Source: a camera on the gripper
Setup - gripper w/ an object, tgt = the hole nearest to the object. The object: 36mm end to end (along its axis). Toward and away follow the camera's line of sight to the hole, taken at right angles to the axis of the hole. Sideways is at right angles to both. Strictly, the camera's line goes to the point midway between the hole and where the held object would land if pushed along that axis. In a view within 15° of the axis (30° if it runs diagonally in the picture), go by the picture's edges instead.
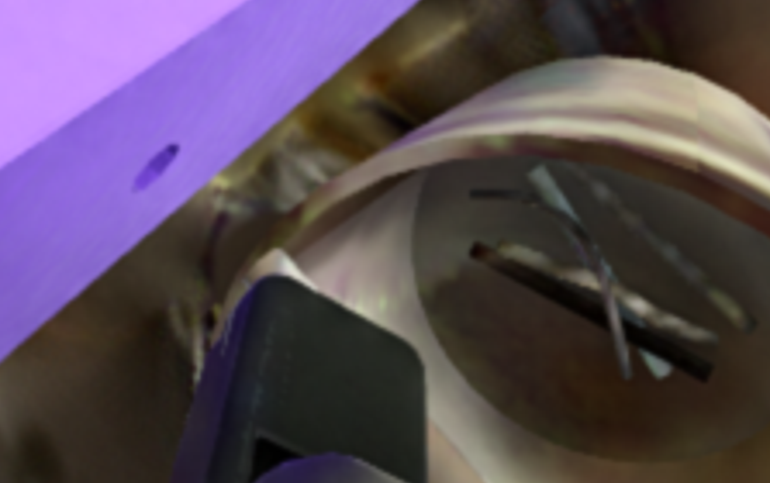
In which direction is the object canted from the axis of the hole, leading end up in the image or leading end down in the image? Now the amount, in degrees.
up, 7 degrees
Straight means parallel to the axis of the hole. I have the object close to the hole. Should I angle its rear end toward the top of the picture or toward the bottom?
Top
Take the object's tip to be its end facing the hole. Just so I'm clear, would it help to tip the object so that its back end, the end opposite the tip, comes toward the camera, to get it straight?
No
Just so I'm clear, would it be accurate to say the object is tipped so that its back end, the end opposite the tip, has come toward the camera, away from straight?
Yes
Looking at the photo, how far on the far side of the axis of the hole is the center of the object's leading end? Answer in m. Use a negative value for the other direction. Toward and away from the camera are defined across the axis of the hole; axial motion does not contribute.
0.0018
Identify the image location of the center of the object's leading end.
(261, 264)
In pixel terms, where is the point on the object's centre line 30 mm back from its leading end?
(441, 470)
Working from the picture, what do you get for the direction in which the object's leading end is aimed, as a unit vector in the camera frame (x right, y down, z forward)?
[-0.69, -0.67, 0.29]
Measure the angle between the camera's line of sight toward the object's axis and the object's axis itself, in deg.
78 degrees
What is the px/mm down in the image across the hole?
8.8
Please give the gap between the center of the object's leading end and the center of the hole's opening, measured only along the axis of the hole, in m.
0.0169 m
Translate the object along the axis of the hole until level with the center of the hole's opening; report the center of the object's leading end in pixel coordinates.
(157, 172)
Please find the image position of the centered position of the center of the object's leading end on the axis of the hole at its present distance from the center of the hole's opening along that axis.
(261, 261)
